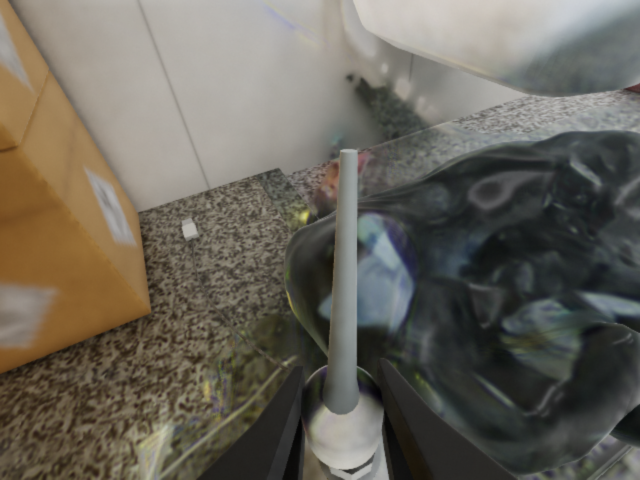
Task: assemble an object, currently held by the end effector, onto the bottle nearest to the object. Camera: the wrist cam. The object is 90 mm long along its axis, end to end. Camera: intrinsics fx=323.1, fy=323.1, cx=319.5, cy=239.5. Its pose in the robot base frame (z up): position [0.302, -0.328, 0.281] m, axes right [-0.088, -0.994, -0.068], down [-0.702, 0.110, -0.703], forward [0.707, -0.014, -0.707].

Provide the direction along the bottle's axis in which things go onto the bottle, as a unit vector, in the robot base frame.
[0.00, 0.00, -1.00]
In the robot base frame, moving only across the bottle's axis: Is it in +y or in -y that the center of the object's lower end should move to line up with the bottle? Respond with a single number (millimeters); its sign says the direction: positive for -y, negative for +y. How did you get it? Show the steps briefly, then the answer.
Move right ≈ 1.8 mm, along [-0.09, -1.00, 0.00]
Move down in the image ≈ 2.5 mm, along [-1.00, 0.09, 0.00]
y: 1.8 × -1.0 + 2.5 × 0.09 = -1.6 mm
Answer: 1.6
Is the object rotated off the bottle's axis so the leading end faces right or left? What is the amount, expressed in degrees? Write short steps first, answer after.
Leading end at (342, 424)
50 mm back along its center line: (337, 345)
If it were straight, that would be at (338, 358)
The difference has a component of 0.5 px left
At about 4.39 px/mm, that's 0.5 / 4.39 = 0.1 mm
Its tail end leans asin(0.1 / 50) = 0° that way
Answer: 0 degrees
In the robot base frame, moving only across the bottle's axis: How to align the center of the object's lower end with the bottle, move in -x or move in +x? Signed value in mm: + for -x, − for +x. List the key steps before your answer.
Move right ≈ 1.8 mm, along [-0.09, -1.00, 0.00]
Move down in the image ≈ 2.5 mm, along [-1.00, 0.09, 0.00]
x: 1.8 × -0.09 + 2.5 × -1.0 = -2.7 mm
Answer: 2.7
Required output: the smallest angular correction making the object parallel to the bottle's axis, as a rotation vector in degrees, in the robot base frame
[0, -3, 0]
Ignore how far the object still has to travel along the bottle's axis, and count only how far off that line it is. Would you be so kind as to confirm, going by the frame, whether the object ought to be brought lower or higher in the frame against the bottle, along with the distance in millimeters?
Lower, 2.5 mm
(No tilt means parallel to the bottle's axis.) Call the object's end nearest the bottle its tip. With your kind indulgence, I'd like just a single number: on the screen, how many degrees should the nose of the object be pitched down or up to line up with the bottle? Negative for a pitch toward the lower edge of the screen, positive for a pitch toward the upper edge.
+3°
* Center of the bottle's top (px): (348, 439)
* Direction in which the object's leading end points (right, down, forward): [0.07, 0.74, 0.66]
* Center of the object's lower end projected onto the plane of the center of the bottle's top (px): (343, 431)
